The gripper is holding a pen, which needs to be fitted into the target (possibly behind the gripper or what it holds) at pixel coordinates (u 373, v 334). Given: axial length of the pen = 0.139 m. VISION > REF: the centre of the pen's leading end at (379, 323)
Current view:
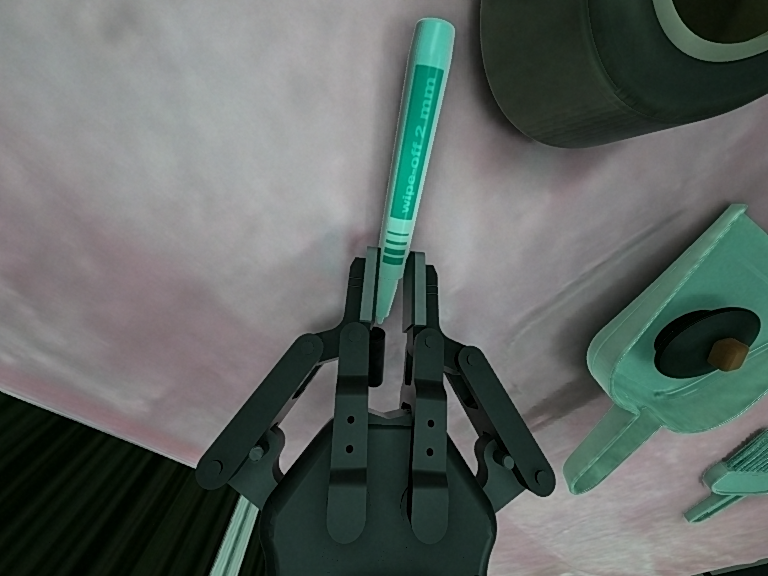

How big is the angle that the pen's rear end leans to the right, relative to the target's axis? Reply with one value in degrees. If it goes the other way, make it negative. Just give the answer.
8.6

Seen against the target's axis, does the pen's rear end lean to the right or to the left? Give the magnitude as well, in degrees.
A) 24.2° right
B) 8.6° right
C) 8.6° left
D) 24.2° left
B
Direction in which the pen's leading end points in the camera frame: [-0.16, 0.85, 0.51]
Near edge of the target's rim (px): (372, 340)
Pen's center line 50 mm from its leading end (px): (393, 251)
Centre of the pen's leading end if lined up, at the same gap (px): (372, 325)
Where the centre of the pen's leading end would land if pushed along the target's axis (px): (379, 331)
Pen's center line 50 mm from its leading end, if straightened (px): (379, 248)

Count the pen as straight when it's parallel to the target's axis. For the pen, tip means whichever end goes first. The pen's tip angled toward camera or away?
away

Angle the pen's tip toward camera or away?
toward
